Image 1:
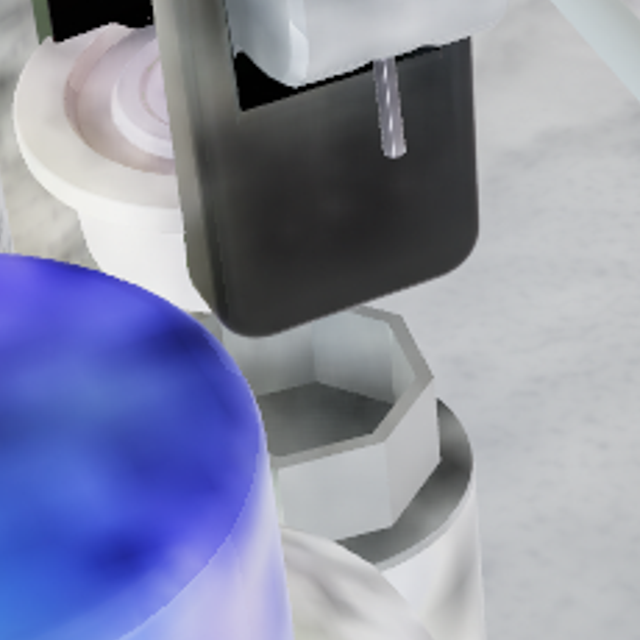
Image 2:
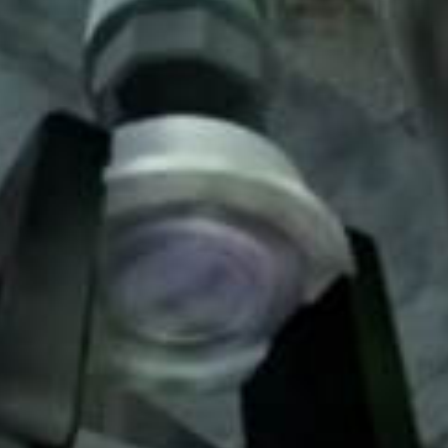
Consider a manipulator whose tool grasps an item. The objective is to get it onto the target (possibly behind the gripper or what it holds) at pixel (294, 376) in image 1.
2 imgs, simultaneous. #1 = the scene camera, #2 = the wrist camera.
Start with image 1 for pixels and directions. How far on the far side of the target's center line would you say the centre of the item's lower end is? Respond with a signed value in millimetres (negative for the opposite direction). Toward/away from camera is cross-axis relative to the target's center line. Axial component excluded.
-1

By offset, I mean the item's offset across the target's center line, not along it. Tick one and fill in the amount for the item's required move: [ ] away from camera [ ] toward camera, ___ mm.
Away from camera, 1 mm

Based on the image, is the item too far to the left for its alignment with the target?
Yes

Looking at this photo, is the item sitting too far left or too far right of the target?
It's sitting too far left.

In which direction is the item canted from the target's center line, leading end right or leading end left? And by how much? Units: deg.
4° right

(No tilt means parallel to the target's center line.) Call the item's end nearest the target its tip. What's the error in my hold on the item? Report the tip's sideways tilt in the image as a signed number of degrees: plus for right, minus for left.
4°

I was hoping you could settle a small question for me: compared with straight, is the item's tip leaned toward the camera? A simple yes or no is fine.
No

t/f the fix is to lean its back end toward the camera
false
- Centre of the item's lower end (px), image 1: x=259, y=201
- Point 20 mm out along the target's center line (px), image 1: x=272, y=185
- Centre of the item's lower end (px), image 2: x=181, y=215
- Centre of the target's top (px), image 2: x=180, y=119
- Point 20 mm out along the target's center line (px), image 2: x=178, y=229
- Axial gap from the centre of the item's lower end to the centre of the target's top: 19 mm
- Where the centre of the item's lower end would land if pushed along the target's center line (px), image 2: x=182, y=110
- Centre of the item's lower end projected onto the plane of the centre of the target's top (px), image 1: x=281, y=384
